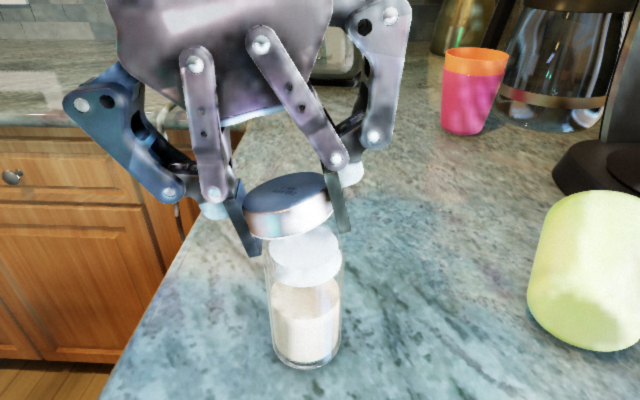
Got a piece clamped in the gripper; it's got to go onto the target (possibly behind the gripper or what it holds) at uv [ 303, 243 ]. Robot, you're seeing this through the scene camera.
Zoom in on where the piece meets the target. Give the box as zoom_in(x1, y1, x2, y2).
zoom_in(230, 160, 390, 320)
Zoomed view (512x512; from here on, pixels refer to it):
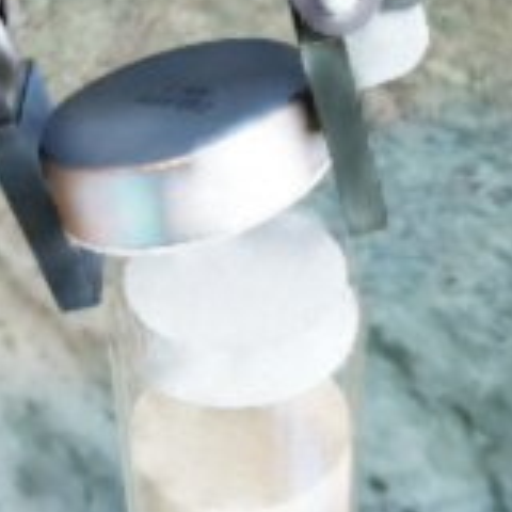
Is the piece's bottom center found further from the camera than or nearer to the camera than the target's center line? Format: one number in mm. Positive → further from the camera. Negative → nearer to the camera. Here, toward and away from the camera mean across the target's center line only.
5.8
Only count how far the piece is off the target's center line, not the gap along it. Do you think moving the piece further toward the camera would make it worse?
No
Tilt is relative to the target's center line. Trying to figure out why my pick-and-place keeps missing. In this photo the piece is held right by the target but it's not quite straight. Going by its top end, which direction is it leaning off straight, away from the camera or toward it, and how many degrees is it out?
Away from the camera, 8°
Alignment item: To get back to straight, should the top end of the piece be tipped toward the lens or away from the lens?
The top end should be tipped 8° toward the lens.
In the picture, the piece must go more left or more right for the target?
More right
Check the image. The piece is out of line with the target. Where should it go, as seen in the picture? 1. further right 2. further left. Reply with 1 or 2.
1
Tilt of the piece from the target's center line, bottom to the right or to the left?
Right
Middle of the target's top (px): (235, 266)
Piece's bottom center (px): (197, 176)
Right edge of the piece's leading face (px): (334, 141)
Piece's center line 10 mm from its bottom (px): (180, 122)
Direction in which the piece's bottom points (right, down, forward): [0.23, 0.87, 0.43]
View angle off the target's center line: 50°
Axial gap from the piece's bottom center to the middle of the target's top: 14.4 mm
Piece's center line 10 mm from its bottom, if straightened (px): (194, 124)
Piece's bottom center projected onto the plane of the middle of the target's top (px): (200, 245)
